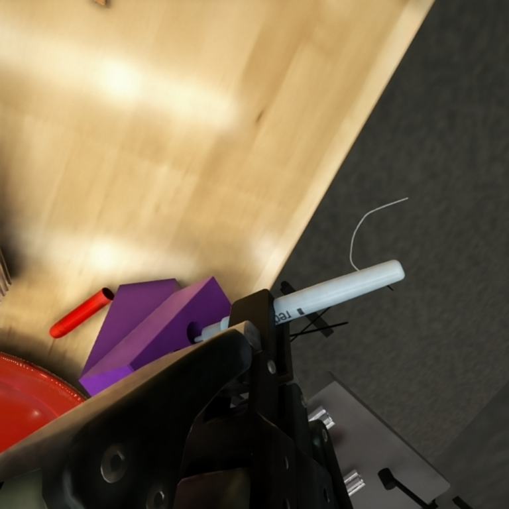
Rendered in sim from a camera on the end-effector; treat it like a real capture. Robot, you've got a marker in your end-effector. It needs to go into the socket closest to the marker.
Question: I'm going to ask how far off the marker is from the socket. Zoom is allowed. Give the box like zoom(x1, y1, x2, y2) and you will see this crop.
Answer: zoom(160, 280, 260, 380)
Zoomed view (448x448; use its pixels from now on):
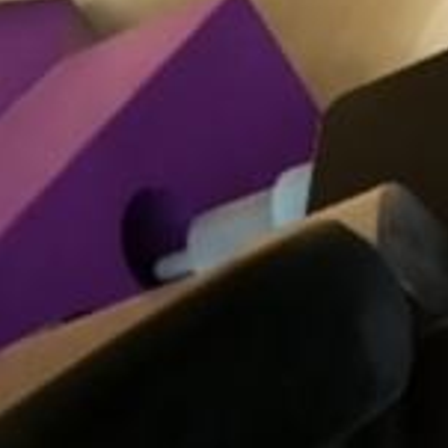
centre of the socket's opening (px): [162, 240]
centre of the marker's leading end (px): [157, 271]
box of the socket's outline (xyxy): [120, 185, 201, 297]
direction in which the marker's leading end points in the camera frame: [-0.83, 0.38, 0.40]
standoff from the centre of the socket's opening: 0.2 mm
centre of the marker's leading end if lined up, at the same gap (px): [164, 240]
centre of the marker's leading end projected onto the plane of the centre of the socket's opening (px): [156, 271]
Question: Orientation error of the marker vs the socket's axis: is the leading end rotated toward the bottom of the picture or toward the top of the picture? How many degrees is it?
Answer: 1 degree down
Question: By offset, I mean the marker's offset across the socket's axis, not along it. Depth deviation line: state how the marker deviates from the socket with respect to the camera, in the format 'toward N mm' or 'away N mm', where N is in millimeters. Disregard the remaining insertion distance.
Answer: toward 2.4 mm
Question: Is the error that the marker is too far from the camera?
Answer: No
